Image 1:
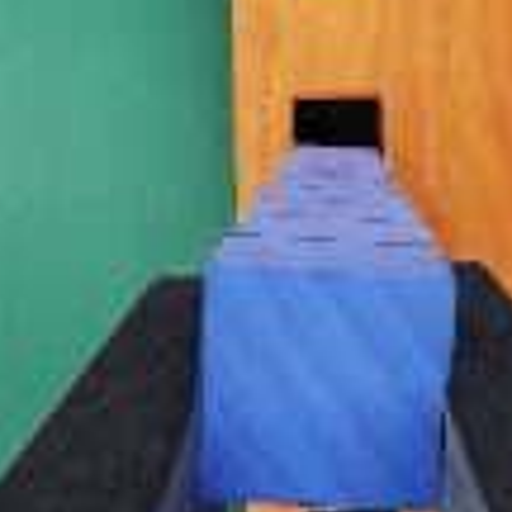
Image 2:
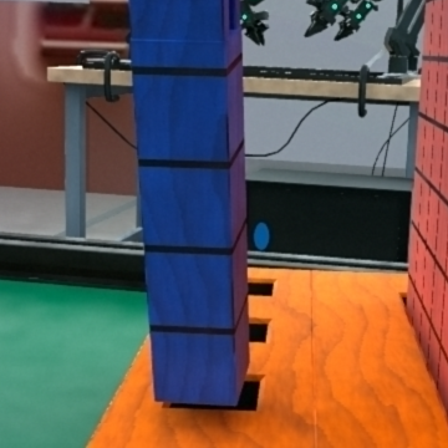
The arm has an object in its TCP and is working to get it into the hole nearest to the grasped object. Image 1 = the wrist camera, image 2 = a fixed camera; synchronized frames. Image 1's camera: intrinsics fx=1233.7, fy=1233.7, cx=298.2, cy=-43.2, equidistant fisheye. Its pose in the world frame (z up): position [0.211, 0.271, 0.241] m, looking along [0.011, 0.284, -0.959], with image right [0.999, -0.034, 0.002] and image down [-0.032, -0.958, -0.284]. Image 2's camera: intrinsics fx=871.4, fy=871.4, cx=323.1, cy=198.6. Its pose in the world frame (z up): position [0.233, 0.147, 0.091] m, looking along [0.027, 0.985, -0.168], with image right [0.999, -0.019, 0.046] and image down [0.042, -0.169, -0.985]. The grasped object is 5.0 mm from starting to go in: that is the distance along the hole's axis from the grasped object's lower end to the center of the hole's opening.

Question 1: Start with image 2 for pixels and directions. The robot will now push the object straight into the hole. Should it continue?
No. Tilt the object's rear end 3° to the right and 10° further from the camera, pivoting on its lower end. Turn it 5° anticlockwise, as seen from its rear end. Move the object 2.3 mm to the right and 8.6 mm further from the camera. Then push it straight in.

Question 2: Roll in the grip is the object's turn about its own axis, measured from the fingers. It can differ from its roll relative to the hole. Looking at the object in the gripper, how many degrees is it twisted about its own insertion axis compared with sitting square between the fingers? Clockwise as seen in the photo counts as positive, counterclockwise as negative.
6°

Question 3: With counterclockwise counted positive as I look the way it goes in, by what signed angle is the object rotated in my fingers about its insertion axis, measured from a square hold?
-6°
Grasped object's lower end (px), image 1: (333, 188)
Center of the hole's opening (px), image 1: (339, 140)
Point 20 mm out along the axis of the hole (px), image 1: (343, 123)
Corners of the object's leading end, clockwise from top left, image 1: (294, 144), (377, 149), (372, 231), (290, 227)
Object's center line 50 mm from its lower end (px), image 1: (332, 220)
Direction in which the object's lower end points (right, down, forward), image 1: [0.03, 0.10, 0.99]
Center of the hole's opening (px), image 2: (216, 390)
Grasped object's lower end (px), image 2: (203, 382)
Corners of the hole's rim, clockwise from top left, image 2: (178, 372), (263, 375), (258, 410), (164, 406)
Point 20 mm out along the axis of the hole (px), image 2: (219, 285)
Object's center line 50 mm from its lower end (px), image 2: (191, 100)
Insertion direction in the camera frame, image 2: [-0.05, 0.98, 0.17]
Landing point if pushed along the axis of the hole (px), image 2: (203, 409)
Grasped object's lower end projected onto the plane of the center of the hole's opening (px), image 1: (333, 191)

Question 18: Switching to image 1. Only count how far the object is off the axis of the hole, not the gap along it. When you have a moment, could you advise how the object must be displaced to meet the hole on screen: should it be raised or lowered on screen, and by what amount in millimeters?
Raised, 8.8 mm

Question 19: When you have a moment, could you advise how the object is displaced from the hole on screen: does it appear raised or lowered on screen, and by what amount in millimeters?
Lowered, 8.8 mm

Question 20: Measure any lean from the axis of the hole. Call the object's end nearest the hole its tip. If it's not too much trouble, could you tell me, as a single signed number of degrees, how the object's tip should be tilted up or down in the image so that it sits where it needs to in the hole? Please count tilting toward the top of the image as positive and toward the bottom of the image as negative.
-11°

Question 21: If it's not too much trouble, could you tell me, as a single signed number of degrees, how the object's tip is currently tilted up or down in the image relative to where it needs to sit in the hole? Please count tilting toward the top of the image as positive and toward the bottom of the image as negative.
+11°
